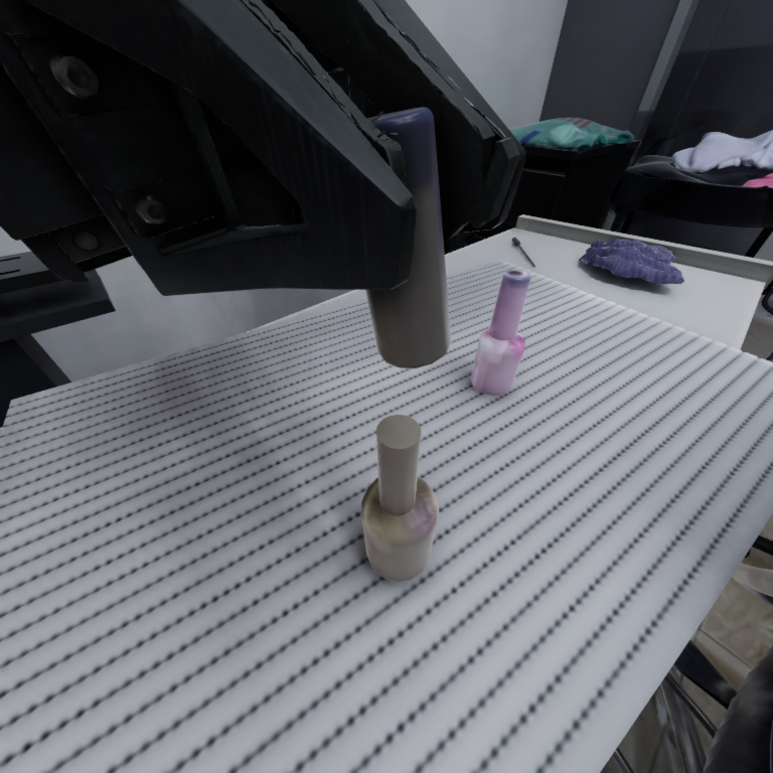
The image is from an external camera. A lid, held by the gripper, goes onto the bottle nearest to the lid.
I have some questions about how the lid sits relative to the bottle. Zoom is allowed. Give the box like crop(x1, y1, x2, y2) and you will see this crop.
crop(300, 210, 530, 440)
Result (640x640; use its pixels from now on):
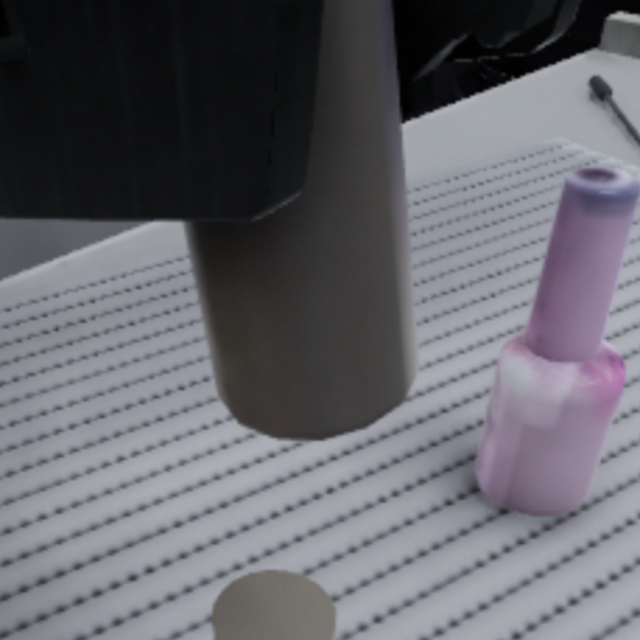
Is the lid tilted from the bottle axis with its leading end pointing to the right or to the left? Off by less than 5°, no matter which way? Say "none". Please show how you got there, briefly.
Leading end at [318, 382]
10 mm back along its center line: [302, 266]
If it were straight, that would be at [325, 262]
The difference has a component of 23.1 px to the left
At about 14.31 px/mm, that's 23.1 / 14.31 = 1.6 mm
Its back end leans asin(1.6 / 10) = 9° that way, so its leading end points to the right
Answer: Right
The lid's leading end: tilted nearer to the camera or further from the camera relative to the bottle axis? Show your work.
If it were straight, the lid would be seen about 56° from end-on
It's seen about 54° from end-on
Its back end leans 56 - 54 = 2° nearer to the camera, so its leading end points further from the camera
Answer: Further
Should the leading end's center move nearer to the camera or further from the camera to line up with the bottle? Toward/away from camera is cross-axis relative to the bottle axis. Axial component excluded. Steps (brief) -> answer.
Leading end at [318, 382], bottle at [274, 615]
Gap along the axis ≈ 25.1 mm
Pushed straight on, it lands at [306, 601]
Its miss has a component of 15.3 px further from the camera
Scale that way ≈ 7.94 px/mm
Offset = 15.3 / 7.94 = 1.9 mm
Answer: Nearer
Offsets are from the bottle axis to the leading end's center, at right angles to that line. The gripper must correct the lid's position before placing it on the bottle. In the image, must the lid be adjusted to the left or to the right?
To the left
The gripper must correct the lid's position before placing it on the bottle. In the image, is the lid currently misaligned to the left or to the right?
To the right
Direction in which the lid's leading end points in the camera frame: [0.17, 0.73, 0.66]
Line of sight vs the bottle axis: 41°
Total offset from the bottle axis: 3.5 mm
